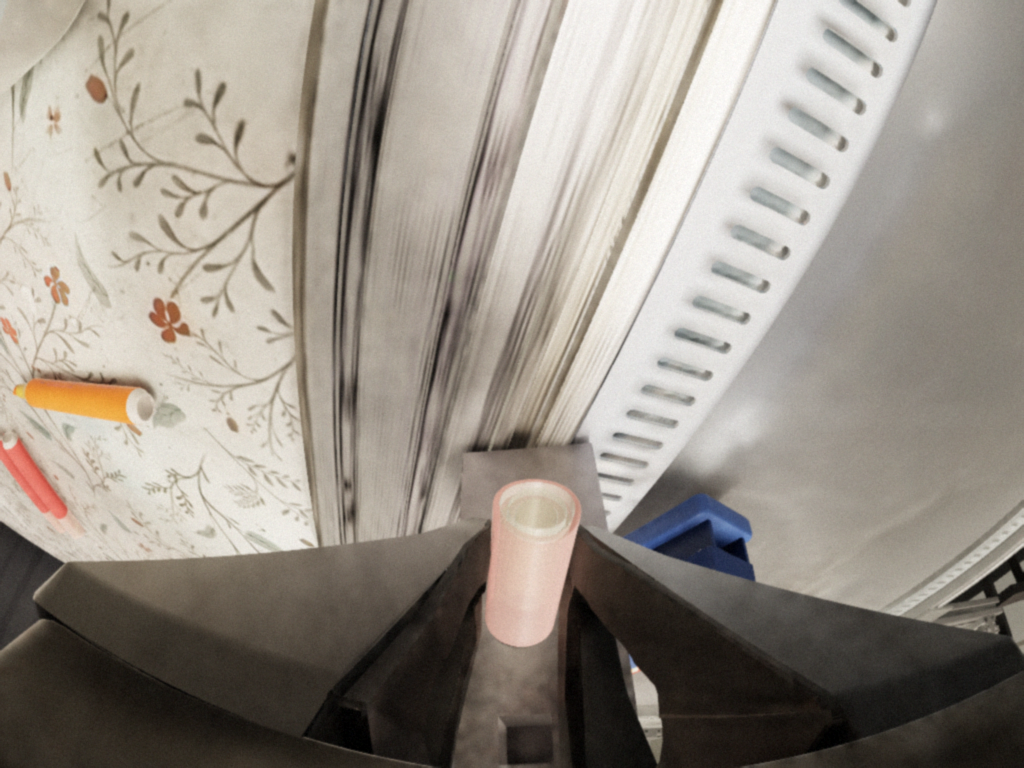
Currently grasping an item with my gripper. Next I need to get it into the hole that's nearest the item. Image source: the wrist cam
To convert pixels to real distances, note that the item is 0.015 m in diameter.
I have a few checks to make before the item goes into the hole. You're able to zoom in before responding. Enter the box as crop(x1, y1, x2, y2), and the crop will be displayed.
crop(300, 428, 640, 768)
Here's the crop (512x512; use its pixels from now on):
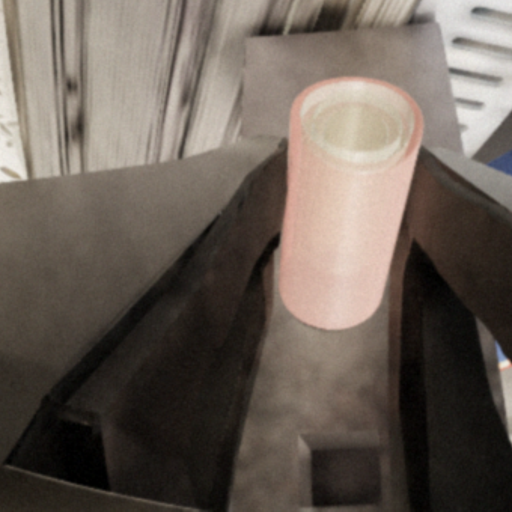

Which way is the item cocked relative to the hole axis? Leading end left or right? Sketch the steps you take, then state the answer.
Leading end at (331, 285)
30 mm back along its center line: (353, 149)
If it were straight, that would be at (312, 190)
The difference has a component of 48.4 px right
At about 9.02 px/mm, that's 48.4 / 9.02 = 5.4 mm
Its back end leans asin(5.4 / 30) = 10° that way, so its leading end points left
Final answer: left

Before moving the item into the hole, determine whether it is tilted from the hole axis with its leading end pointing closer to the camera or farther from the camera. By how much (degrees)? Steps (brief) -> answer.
Leading end at (331, 285)
30 mm back along its center line: (353, 149)
If it were straight, that would be at (312, 190)
The difference has a component of 36.6 px farther from the camera
At about 7.68 px/mm, that's 36.6 / 7.68 = 4.8 mm
Its back end leans asin(4.8 / 30) = 9° that way, so its leading end points closer to the camera
Final answer: closer, 9°

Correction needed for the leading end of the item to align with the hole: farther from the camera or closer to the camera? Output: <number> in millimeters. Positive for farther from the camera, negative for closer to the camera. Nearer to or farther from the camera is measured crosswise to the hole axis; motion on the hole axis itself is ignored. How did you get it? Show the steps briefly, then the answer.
Leading end at (331, 285), hole at (331, 282)
Gap along the axis ≈ 15.8 mm
Pushed straight in, it lands at (337, 317)
Its miss has a component of 35.9 px closer to the camera
Scale that way ≈ 5.5 px/mm
Offset = 35.9 / 5.5 = 6.5 mm
Final answer: 6.5
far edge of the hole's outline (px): (322, 238)
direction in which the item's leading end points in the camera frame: [-0.07, 0.86, 0.50]
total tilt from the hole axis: 14°
